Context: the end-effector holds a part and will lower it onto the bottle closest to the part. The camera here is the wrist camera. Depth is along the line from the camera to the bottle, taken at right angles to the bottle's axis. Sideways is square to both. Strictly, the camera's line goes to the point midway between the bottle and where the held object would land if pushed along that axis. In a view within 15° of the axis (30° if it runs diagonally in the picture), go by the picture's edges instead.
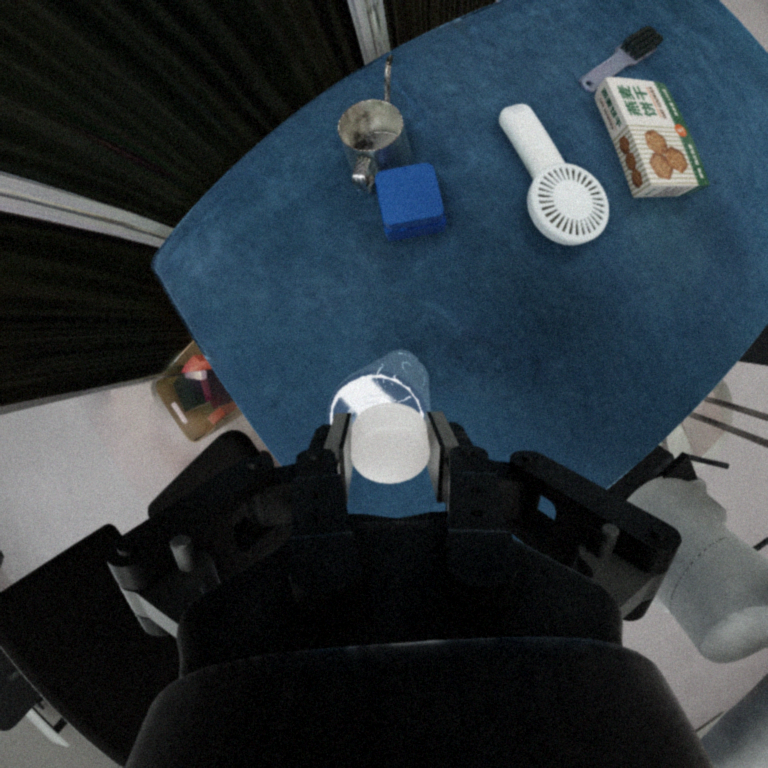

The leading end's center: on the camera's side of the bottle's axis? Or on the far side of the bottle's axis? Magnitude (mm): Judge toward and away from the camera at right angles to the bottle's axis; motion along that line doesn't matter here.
9.6 mm to the camera's side

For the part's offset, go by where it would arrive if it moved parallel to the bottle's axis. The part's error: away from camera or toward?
Toward the camera.

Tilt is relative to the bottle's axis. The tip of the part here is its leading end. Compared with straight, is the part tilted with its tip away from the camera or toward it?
It's tilted with its tip toward the camera.

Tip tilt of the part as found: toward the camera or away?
As found, the tip is tilted 19° toward the camera.

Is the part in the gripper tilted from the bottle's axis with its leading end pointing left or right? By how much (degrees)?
17 degrees left

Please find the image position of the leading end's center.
[389, 433]

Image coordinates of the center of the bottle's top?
[374, 426]

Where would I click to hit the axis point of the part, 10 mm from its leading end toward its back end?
[390, 449]

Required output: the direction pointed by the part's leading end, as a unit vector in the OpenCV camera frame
[-0.03, -0.53, 0.85]

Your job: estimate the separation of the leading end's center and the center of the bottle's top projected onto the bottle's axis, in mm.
32.0

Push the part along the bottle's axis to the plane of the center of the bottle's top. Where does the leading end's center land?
[395, 416]
